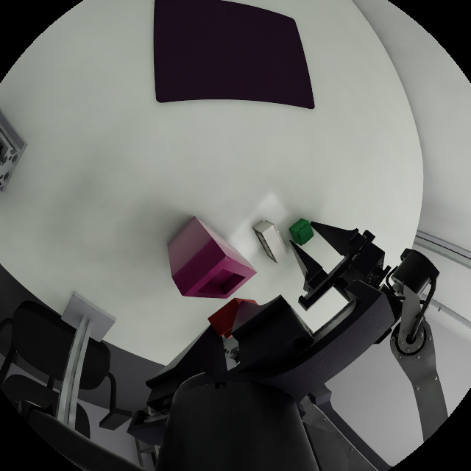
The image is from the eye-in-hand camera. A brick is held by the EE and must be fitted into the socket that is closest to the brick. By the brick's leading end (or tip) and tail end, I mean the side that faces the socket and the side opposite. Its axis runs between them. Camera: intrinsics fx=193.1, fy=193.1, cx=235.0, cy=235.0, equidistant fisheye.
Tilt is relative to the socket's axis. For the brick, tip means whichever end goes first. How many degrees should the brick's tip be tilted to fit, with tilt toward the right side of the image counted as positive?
-2°

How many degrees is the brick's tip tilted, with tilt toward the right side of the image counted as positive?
2°

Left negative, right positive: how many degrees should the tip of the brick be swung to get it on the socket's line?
-2°

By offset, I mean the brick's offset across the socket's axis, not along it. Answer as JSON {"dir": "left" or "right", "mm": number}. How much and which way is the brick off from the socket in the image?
{"dir": "left", "mm": 7.1}
